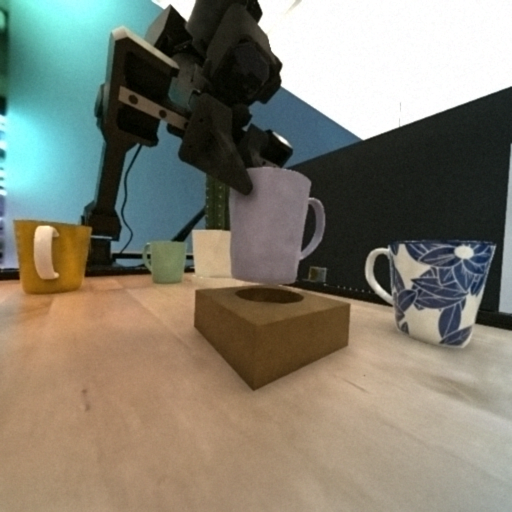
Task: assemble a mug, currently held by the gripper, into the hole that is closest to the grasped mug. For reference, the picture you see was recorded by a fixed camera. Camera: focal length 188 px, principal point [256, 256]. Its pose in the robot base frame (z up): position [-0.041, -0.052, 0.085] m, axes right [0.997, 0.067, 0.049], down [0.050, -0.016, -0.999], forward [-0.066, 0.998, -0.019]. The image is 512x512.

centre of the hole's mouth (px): [269, 294]
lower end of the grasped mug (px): [262, 278]
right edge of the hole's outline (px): [303, 296]
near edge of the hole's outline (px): [269, 303]
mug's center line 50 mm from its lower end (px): [266, 232]
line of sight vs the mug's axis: 81°
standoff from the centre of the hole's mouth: 16.8 mm
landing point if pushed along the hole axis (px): [262, 293]
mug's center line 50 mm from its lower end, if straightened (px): [265, 232]

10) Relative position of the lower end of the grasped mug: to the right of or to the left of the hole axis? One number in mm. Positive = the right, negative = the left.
-7.6

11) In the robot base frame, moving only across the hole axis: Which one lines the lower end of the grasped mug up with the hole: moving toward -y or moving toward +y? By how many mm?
Hard to tell from this view: somewhere between 6.0 mm -y and 14.0 mm +y. I'd look again from closer, or from another side.

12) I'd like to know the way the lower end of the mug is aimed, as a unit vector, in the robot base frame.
[-0.02, 0.01, -1.00]

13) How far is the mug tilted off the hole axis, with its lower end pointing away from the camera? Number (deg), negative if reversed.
1

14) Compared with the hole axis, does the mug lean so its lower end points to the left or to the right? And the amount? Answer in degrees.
left, 1°

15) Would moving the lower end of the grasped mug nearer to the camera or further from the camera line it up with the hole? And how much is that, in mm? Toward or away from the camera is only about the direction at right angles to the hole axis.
Unclear from this view: probably between 18.0 mm nearer and 2.0 mm further. A closer look or another angle would help.

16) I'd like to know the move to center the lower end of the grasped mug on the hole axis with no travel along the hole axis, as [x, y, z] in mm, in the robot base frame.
[7.6, -1.9, 0.0]
